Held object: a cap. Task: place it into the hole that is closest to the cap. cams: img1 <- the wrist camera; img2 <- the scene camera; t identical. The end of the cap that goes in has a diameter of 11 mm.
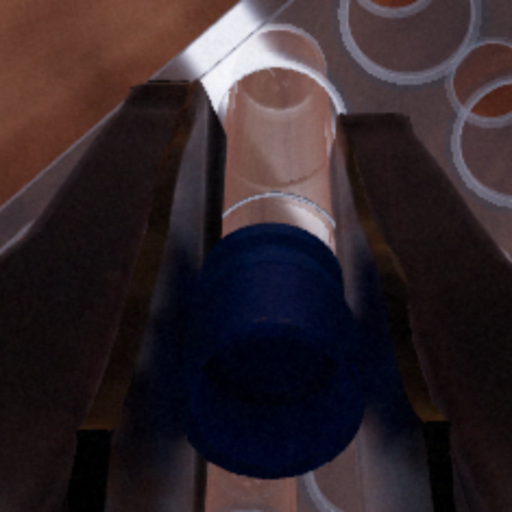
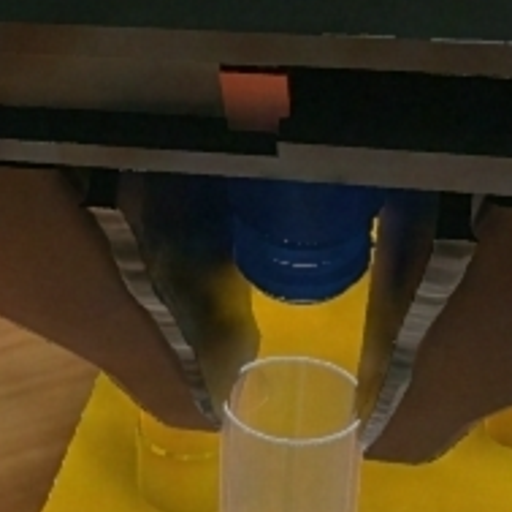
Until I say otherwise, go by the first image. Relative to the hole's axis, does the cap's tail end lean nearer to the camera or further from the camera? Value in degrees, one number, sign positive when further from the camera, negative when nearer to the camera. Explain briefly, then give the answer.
If it were straight, the cap would be seen about 20° from end-on
It's seen about 32° from end-on
Its tail end leans 32 - 20 = 12° further from the camera, so its leading end points nearer to the camera
So: 12
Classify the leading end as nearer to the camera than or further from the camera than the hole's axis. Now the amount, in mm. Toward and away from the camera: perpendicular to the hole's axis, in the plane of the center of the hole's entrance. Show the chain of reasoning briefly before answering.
The first image: leading end at (270, 274), hole at (275, 261)
The second image: leading end at (301, 264), hole at (293, 399)
Let g be the gap along the axis, d the offset away from the first image's camera, and s the offset to the right in the first image
s ≈ -0.3 mm
In the first image it looks 1.0 mm out along the axis: 0.34 g + 0.94 d = 1.0
In the second image it looks 11.0 mm out along the axis: 0.79 g - 0.61 d - 0.07 s = 11.0
Solving: g = 11.5 mm, d = -3.1 mm
So: Nearer, 3.1 mm
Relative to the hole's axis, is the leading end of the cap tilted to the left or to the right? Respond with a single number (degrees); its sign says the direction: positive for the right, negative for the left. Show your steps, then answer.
Leading end at (270, 274)
10 mm back along its center line: (270, 348)
If it were straight, that would be at (268, 323)
The difference has a component of 3.2 px to the right
At about 14.12 px/mm, that's 3.2 / 14.12 = 0.2 mm
Its tail end leans asin(0.2 / 10) = 1° that way, so its leading end points to the left
So: -1
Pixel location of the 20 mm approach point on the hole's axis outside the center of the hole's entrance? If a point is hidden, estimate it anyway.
(271, 355)
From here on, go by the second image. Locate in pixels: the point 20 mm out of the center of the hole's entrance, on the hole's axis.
(304, 195)
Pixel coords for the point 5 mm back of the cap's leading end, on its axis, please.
(303, 220)
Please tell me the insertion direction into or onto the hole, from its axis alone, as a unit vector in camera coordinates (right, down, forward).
[0.09, 0.82, 0.57]
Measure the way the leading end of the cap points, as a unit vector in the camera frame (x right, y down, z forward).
[0.14, 0.69, 0.71]
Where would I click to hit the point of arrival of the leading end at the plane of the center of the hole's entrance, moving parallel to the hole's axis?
(295, 377)
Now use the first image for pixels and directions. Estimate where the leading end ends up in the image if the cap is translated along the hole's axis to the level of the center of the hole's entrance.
(273, 226)
